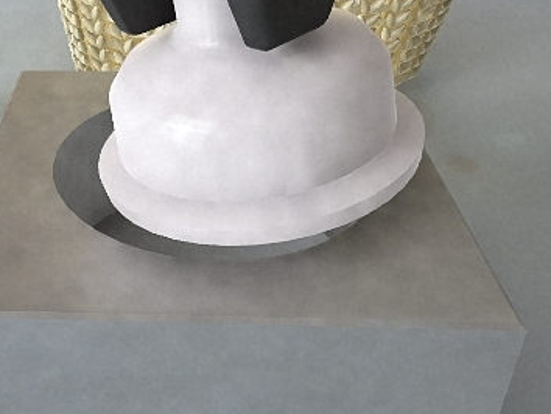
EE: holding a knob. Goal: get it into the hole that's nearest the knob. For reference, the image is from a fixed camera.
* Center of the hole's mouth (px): [211, 160]
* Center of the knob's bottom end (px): [255, 150]
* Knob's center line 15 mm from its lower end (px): [244, 69]
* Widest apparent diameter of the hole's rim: 324 px
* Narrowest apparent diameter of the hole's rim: 169 px
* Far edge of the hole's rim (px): [218, 91]
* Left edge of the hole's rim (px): [56, 151]
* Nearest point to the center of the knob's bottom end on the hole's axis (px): [212, 132]
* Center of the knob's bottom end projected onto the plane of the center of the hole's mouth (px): [253, 179]

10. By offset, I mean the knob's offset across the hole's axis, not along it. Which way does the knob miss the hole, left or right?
right

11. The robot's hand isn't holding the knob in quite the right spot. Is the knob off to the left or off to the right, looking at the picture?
It's off to the right.

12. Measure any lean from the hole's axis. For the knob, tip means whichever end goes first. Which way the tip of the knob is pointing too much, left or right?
It points too much to the right.

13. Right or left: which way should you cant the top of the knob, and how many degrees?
Right, 10.5 degrees

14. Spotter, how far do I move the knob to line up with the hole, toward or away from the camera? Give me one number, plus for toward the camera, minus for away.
-6 mm

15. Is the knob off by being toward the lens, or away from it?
Toward the lens, 6 mm.
